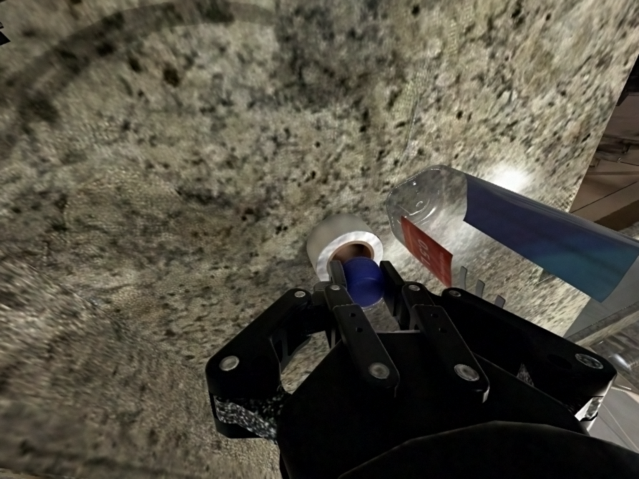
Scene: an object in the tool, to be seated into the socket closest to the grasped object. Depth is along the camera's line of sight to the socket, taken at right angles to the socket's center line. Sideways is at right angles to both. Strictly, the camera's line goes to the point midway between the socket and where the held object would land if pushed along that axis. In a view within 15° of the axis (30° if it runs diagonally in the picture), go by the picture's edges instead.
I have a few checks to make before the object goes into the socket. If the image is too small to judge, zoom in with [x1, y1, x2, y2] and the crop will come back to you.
[300, 220, 400, 320]
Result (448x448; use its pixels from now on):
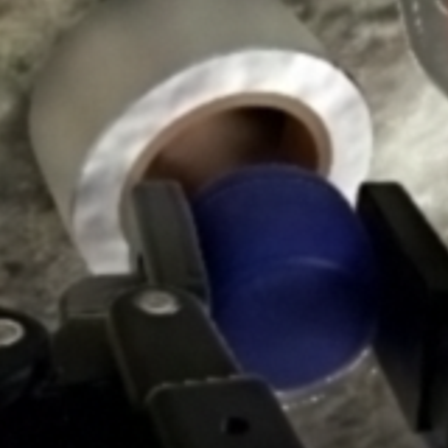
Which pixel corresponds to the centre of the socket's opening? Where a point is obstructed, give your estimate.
(227, 188)
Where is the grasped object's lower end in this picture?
(261, 235)
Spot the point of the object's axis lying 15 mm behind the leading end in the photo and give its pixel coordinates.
(279, 297)
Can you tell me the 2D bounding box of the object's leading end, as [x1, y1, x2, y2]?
[169, 159, 352, 305]
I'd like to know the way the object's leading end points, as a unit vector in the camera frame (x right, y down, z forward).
[-0.04, -0.50, 0.87]
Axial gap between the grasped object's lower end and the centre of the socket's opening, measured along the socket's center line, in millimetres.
14.8 mm
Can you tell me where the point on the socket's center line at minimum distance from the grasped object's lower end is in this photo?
(263, 243)
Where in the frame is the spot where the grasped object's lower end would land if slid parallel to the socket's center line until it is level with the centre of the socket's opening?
(225, 180)
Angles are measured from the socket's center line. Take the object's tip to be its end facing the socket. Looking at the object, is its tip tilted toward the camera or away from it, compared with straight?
away
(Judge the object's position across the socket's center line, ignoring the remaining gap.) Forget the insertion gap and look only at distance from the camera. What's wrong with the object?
Too close to the camera.
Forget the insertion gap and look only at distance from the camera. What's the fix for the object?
Move it away from the camera.
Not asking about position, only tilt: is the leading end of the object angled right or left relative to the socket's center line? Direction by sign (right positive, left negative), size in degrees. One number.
11
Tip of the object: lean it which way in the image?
Left
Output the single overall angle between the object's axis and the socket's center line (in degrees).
16
